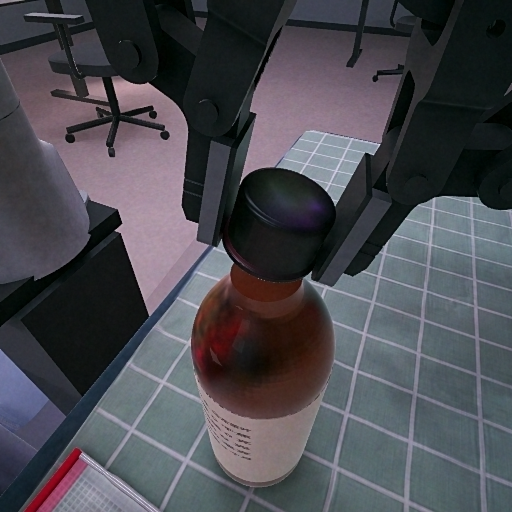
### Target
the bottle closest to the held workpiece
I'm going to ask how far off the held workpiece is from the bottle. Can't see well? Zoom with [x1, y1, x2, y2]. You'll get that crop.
[140, 180, 350, 390]
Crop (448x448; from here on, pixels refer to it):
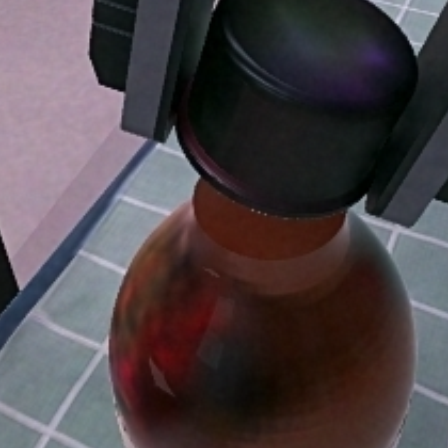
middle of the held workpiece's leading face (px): (277, 135)
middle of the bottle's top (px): (269, 198)
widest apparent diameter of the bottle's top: 155 px
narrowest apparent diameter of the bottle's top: 114 px
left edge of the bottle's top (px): (191, 194)
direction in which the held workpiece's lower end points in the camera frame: [-0.26, 0.65, 0.72]
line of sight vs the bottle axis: 43°
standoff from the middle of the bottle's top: 0.0125 m
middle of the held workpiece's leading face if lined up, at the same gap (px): (272, 144)

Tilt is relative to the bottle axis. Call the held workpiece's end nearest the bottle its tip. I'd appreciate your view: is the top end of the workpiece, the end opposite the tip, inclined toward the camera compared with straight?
Yes

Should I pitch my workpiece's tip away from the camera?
No.

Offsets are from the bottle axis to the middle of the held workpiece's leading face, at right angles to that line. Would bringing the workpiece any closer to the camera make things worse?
No

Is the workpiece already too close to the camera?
No

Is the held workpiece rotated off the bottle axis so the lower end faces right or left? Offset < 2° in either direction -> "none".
left
